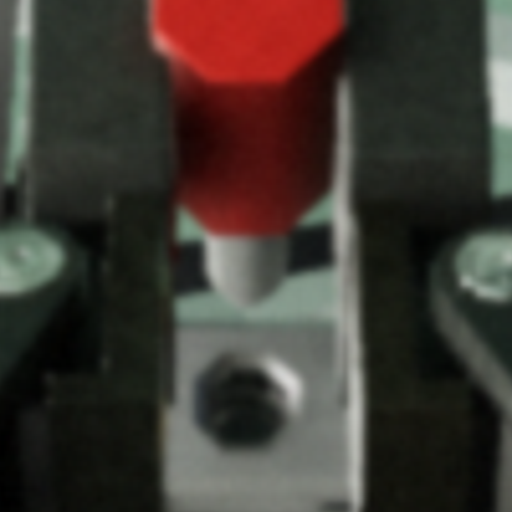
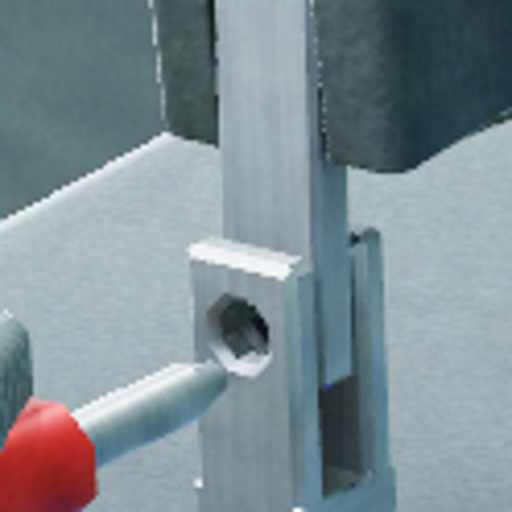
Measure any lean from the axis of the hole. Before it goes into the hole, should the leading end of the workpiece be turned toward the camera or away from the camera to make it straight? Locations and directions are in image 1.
away

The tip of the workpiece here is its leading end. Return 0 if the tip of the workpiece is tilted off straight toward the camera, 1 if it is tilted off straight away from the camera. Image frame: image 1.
0

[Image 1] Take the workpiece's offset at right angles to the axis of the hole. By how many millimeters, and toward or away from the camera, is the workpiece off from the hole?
4.9 mm away from the camera.
